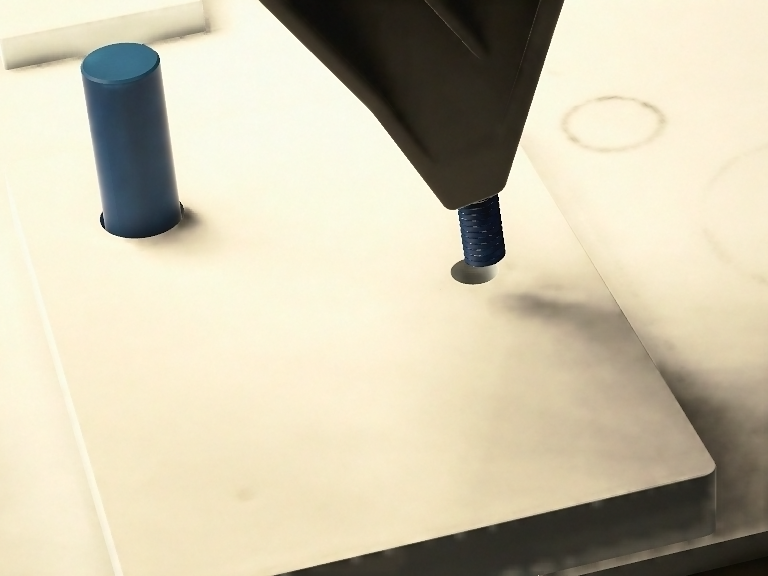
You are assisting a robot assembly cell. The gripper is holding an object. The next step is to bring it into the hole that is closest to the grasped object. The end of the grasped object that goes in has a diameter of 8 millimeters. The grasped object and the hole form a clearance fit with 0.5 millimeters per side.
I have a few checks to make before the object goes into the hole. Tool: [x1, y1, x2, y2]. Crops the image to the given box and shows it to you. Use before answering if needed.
[370, 140, 580, 350]
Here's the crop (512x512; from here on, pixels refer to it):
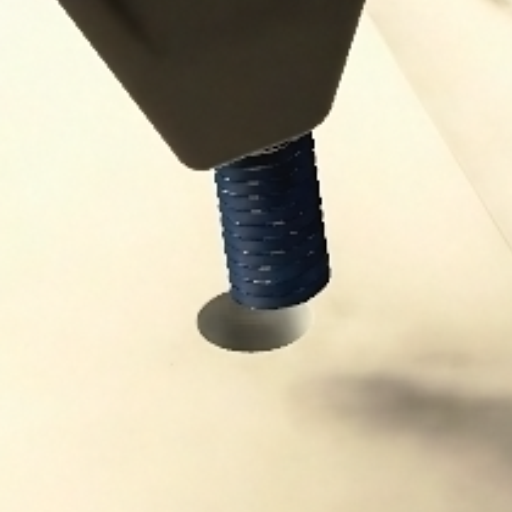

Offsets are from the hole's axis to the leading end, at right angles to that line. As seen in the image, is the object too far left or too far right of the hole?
Too far right

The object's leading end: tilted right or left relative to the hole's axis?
Right

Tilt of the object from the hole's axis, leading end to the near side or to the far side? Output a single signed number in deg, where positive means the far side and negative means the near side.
-2

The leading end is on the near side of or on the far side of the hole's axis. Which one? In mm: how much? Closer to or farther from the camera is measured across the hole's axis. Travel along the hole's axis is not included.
8.4 mm to the near side

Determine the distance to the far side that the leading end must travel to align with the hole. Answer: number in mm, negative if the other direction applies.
8.4
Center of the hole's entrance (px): (254, 318)
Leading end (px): (280, 283)
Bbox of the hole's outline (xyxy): [197, 285, 311, 350]
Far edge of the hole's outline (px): (252, 285)
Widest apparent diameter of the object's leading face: 103 px
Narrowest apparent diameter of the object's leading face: 55 px
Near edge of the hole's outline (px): (256, 350)
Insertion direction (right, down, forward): [0.07, 0.82, 0.57]
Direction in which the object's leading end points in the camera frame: [0.13, 0.83, 0.54]
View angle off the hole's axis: 56°
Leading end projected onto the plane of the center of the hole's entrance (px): (286, 375)
